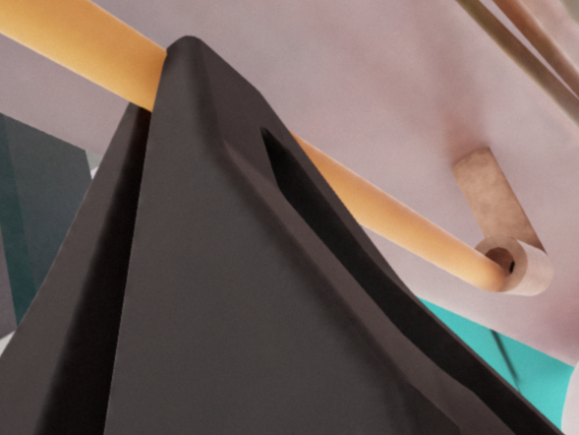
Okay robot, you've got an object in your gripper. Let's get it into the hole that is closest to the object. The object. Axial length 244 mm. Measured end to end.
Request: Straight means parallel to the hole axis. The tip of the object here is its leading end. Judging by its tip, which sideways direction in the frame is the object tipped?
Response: Right
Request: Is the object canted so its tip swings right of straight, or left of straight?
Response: Right
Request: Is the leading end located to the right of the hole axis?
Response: no
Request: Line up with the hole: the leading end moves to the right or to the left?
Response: right
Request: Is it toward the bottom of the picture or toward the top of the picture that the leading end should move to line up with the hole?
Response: up
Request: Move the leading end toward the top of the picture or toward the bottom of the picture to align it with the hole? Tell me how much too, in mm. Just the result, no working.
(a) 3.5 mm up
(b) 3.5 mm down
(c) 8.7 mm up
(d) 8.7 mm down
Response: a
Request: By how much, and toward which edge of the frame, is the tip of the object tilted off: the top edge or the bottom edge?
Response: 8.5° toward the bottom edge
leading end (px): x=491, y=278
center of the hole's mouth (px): x=498, y=263
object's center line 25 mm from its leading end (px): x=456, y=257
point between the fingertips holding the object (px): x=193, y=95
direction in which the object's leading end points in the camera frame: [0.39, 0.25, 0.89]
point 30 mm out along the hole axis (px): x=471, y=256
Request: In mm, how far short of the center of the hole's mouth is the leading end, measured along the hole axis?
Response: Can't tell exactly when looking along the axis: about 0 to 13 mm. A look from the side would help.
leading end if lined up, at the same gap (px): x=497, y=263
